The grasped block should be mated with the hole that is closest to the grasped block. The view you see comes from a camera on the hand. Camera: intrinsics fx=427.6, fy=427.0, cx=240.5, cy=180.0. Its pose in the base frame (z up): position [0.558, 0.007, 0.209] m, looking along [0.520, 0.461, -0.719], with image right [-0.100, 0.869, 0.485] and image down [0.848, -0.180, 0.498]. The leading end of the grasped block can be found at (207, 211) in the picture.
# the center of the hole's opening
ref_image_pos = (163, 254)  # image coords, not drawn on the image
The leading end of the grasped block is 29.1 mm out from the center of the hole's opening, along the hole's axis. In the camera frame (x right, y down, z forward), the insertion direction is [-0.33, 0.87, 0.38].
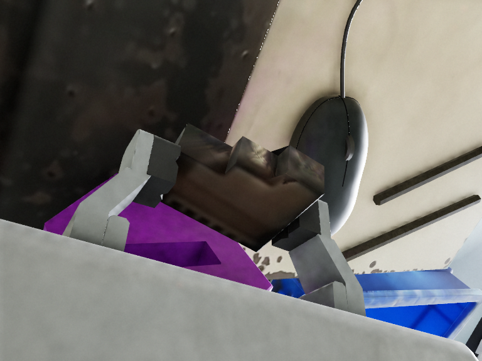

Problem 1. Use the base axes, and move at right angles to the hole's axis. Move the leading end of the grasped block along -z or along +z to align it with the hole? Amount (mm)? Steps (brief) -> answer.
Move right ≈ -11.1 mm, along [0.22, 0.80, 0.56]
Move farther from the camera ≈ 5.0 mm, along [0.15, 0.54, -0.83]
z: -11.1 × 0.56 + 5.0 × -0.83 = -10.4 mm
Answer: -z, 10.4 mm
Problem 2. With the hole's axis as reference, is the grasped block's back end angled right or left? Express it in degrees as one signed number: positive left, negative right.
-14
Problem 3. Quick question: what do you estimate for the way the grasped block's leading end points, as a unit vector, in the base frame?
[0.88, -0.28, -0.39]
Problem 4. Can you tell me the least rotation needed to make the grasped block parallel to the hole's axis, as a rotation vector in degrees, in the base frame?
[-6, -22, 2]
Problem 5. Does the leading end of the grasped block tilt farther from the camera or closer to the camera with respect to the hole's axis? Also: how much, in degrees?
Farther, 18 degrees
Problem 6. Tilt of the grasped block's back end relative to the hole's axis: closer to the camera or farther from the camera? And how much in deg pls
Closer, 18 degrees
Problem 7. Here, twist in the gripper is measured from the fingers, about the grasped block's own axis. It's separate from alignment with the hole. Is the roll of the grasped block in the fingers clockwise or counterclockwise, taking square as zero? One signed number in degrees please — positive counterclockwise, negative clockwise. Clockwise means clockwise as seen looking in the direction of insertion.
-13
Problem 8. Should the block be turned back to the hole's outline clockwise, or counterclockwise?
counterclockwise
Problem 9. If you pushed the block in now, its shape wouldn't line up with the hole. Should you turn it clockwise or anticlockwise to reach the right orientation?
Turn it anticlockwise.
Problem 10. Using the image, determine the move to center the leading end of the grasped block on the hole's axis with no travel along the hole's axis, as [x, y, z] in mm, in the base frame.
[-1.7, -6.2, -10.3]
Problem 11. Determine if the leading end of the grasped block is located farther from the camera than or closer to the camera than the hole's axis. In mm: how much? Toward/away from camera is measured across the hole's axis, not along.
Closer, 5.0 mm
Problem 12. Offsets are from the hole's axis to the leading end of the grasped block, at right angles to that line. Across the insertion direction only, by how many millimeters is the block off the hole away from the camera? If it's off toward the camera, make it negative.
-5.0 mm
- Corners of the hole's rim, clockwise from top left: (99, 244), (205, 241), (222, 264), (110, 272)
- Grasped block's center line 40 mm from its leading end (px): (263, 144)
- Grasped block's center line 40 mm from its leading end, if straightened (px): (241, 117)
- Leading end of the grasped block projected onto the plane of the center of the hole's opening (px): (186, 269)
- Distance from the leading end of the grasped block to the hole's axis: 12.2 mm
